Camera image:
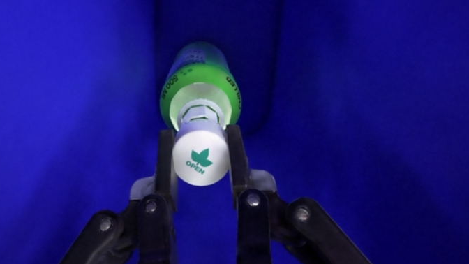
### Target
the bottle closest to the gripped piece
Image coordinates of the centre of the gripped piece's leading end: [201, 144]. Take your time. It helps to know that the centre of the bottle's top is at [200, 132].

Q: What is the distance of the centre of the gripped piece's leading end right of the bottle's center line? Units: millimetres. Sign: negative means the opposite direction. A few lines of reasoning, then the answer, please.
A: Leading end at [201, 144], bottle at [200, 132]
Gap along the axis ≈ 20.2 mm
Pushed straight on, it lands at [201, 130]
Its miss has a component of 0.6 px right
Scale that way ≈ 1.61 px/mm
Offset = 0.6 / 1.61 = 0.4 mm
Answer: 0.4
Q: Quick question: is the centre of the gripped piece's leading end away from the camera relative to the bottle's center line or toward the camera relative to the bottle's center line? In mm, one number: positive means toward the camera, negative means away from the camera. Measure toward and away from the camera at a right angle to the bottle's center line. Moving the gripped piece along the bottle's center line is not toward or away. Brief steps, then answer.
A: Leading end at [201, 144], bottle at [200, 132]
Gap along the axis ≈ 20.2 mm
Pushed straight on, it lands at [201, 130]
Its miss has a component of 2.8 px toward the camera
Scale that way ≈ 1.48 px/mm
Offset = 2.8 / 1.48 = 1.9 mm
Answer: 1.9
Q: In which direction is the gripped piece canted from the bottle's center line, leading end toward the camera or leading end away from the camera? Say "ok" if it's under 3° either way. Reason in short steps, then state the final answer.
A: Leading end at [201, 144]
20 mm back along its center line: [200, 158]
If it were straight, that would be at [201, 162]
The difference has a component of 3.6 px toward the camera
At about 1.8 px/mm, that's 3.6 / 1.8 = 2.0 mm
Its back end leans asin(2.0 / 20) = 6° that way, so its leading end points away from the camera
Answer: Away
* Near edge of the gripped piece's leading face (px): [201, 118]
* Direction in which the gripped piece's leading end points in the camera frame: [0.05, -0.28, 0.96]
